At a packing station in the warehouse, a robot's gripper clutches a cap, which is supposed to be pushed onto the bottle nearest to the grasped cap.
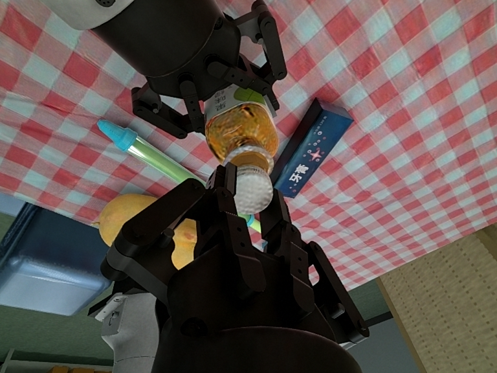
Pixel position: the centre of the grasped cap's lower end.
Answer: (247, 186)
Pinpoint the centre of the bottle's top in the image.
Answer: (250, 176)
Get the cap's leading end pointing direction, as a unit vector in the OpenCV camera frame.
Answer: [-0.08, -0.50, 0.87]
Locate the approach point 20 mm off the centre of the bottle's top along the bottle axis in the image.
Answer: (253, 194)
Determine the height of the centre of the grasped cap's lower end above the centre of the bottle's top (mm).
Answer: 10.3
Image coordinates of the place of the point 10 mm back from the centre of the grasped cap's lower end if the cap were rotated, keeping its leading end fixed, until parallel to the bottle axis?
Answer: (249, 195)
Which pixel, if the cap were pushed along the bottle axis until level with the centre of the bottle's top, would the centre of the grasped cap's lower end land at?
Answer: (246, 176)
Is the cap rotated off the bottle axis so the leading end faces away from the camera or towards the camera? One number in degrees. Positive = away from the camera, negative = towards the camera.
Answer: 15
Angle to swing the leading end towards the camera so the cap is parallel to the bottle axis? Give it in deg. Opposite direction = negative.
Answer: 15
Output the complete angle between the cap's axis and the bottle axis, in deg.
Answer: 15
